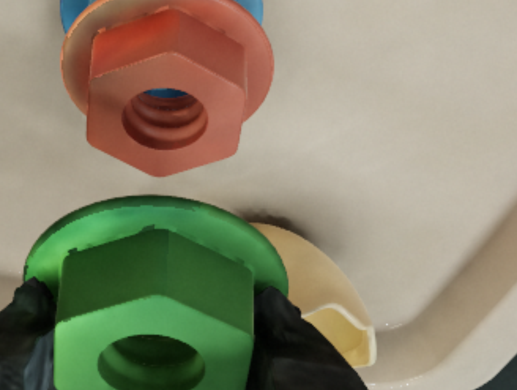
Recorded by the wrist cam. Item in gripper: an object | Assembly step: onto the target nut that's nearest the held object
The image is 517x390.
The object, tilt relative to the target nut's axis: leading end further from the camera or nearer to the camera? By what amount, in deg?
further, 1 deg
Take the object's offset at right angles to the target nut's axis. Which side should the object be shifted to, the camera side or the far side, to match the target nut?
The far side, 2 mm.
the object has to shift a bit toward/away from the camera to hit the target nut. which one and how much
away, 2 mm
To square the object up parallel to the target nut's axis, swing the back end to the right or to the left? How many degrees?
0 deg
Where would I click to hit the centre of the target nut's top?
(164,120)
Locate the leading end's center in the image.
(155,281)
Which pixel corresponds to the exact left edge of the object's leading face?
(24,274)
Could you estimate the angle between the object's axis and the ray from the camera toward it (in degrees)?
51 deg
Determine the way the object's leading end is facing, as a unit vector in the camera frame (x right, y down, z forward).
[0.04, -0.64, 0.77]
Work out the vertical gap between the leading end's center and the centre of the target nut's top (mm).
32 mm
